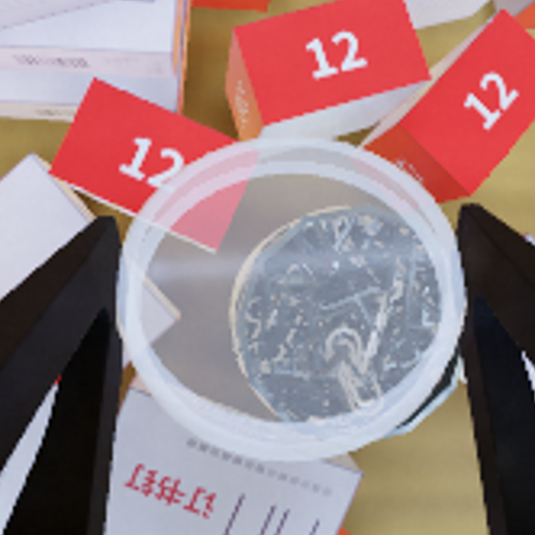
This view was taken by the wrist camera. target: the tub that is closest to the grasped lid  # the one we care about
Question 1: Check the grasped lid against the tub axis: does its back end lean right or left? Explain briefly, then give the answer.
Leading end at (290, 296)
10 mm back along its center line: (290, 267)
If it were straight, that would be at (298, 299)
The difference has a component of 7.0 px left
At about 6.55 px/mm, that's 7.0 / 6.55 = 1.1 mm
Its back end leans asin(1.1 / 10) = 6° that way, so its leading end points right
Final answer: left

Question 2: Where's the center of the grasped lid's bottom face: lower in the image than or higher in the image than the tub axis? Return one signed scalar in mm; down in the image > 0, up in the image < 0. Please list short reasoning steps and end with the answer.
Leading end at (290, 296), tub at (360, 326)
Gap along the axis ≈ 24.1 mm
Pushed straight on, it lands at (275, 290)
Its miss has a component of 38.2 px up in the image
Scale that way ≈ 5.0 px/mm
Offset = 38.2 / 5.0 = 7.6 mm
Final answer: -7.6

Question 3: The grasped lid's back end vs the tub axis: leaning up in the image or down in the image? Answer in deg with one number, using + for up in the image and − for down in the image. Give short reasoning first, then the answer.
Leading end at (290, 296)
10 mm back along its center line: (290, 267)
If it were straight, that would be at (298, 299)
The difference has a component of 32.1 px up in the image
At about 6.58 px/mm, that's 32.1 / 6.58 = 4.9 mm
Its back end leans asin(4.9 / 10) = 29° that way, so its leading end points down in the image
Final answer: 29

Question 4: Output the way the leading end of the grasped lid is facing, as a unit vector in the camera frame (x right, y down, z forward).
[0.06, 0.59, 0.81]
